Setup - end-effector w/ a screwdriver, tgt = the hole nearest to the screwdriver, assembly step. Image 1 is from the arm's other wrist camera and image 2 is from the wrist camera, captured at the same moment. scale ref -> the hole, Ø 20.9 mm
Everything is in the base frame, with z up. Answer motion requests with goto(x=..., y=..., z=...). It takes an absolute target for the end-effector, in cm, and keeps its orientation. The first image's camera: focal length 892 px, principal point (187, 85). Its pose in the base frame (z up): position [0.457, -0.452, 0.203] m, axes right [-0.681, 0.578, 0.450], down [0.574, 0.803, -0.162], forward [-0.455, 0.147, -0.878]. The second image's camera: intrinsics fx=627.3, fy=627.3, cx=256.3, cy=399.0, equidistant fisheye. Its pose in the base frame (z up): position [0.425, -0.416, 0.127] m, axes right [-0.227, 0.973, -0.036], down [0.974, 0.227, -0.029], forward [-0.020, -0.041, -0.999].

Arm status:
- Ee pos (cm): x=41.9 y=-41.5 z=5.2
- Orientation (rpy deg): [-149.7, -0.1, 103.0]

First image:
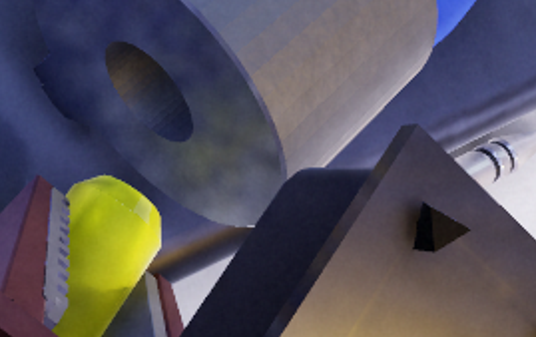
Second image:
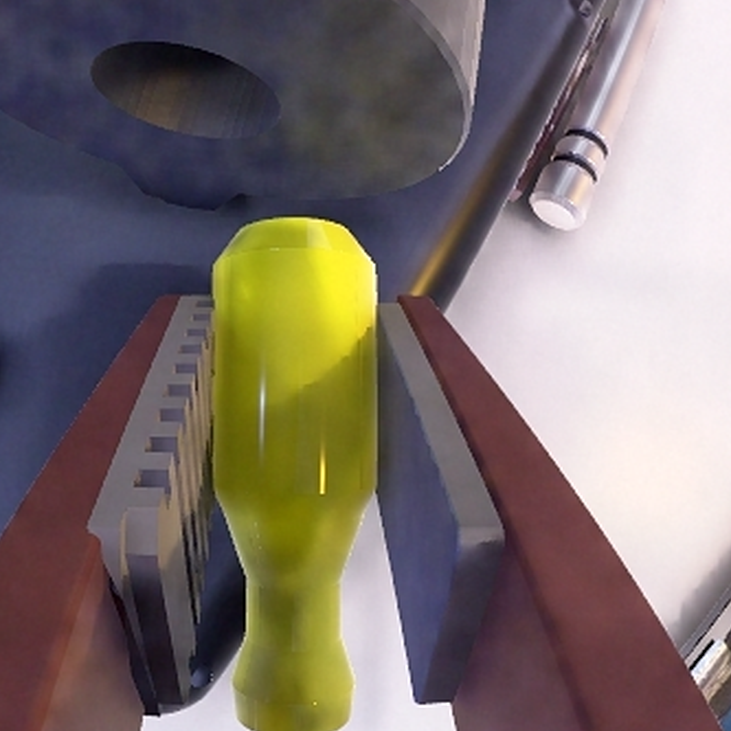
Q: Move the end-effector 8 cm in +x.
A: goto(x=49.9, y=-41.5, z=5.2)
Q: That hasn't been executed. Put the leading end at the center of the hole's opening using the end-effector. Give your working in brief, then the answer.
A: Now at x=41.9 y=-41.5 z=5.2
Move by x=-1.0 y=-1.4 z=1.2
x: 41.9 - 1.0 = 40.9
y: -41.5 - 1.4 = -42.9
z: 5.2 + 1.2 = 6.4
=> goto(x=40.9, y=-42.9, z=6.4)
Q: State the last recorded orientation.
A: [-149.7, -0.1, 103.0]
